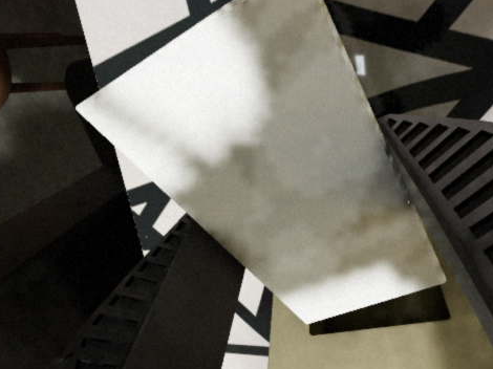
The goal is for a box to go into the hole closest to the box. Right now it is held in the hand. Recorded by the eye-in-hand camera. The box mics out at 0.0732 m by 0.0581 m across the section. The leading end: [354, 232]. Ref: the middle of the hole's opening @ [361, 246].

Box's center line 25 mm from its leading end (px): [332, 199]
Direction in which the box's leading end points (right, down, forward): [0.49, 0.72, 0.50]
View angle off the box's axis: 42°
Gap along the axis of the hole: 14.3 mm
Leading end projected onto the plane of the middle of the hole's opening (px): [362, 246]

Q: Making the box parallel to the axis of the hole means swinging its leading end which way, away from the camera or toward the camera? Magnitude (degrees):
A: Away, 8°

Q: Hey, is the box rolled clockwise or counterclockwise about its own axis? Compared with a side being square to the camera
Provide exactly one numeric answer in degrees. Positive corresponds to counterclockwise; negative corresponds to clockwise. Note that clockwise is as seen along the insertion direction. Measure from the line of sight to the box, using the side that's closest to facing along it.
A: -15

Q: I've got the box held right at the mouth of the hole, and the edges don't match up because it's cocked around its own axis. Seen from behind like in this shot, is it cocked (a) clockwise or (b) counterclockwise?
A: b

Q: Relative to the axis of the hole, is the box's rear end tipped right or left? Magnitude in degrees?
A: 0°
